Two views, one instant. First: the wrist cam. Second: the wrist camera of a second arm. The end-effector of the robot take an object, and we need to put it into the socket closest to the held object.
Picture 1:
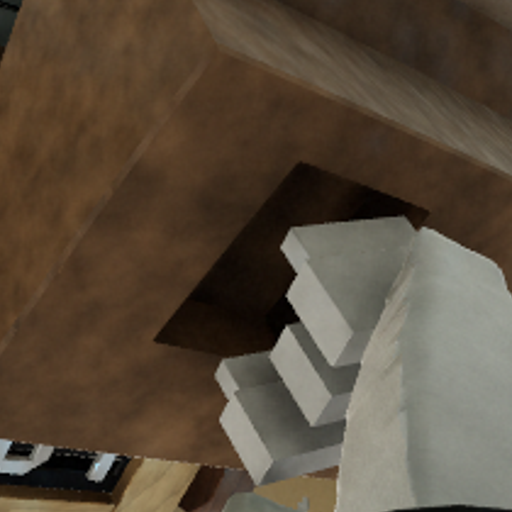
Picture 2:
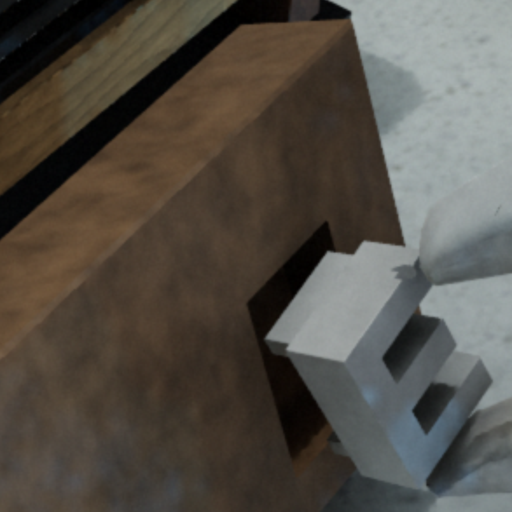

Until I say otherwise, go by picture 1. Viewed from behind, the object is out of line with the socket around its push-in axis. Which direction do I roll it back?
Clockwise
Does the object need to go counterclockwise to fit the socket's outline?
No
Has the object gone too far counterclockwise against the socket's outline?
Yes
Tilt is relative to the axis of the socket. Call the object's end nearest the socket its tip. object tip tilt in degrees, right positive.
-5
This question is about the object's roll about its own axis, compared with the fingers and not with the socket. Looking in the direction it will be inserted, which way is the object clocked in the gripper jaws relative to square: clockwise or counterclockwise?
Counterclockwise
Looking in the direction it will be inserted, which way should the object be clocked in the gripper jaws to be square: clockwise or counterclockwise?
Clockwise
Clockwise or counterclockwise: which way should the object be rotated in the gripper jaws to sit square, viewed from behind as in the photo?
Clockwise
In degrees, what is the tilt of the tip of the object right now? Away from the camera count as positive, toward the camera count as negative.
-7°
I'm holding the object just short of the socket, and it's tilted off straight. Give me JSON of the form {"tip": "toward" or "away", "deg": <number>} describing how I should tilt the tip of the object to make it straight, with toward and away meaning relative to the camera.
{"tip": "away", "deg": 7}
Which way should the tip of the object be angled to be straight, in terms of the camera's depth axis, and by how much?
Away from the camera, 7°
